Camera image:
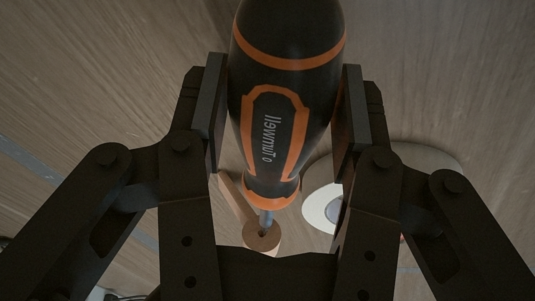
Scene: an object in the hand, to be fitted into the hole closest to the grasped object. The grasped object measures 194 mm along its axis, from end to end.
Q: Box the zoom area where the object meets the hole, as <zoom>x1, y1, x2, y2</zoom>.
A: <zoom>220, 201, 320, 301</zoom>
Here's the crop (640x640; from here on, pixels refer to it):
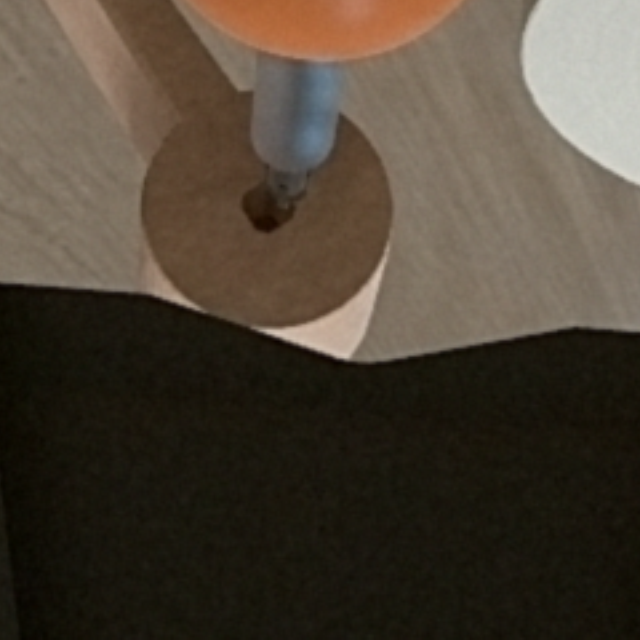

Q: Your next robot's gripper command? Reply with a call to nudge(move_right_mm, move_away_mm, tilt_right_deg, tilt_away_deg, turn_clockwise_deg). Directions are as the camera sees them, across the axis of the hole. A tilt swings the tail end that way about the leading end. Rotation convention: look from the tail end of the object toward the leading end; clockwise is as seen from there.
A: nudge(-1.6, 1.6, 1, 1, 0)
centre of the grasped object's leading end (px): (284, 199)
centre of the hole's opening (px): (268, 205)
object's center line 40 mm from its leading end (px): (303, 52)
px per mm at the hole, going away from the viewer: 8.8
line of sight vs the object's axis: 20 degrees
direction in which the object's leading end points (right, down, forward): [-0.05, 0.52, 0.86]
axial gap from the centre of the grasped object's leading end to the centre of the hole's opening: 7 mm
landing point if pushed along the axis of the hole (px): (280, 222)
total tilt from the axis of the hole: 1 degree
